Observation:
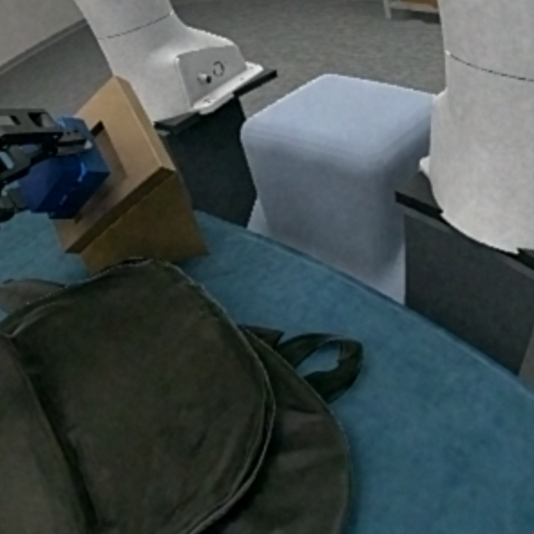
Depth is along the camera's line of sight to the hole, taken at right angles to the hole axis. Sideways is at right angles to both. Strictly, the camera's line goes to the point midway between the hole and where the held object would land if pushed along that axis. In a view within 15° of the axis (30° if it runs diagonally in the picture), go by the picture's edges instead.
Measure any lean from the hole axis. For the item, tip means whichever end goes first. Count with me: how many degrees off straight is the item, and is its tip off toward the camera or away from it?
3 degrees, toward the camera.
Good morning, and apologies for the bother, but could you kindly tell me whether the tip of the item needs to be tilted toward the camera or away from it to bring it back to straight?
Away
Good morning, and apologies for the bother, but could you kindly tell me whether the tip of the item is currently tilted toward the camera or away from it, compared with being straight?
Toward
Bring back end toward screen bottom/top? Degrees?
Toward screen top, 8°
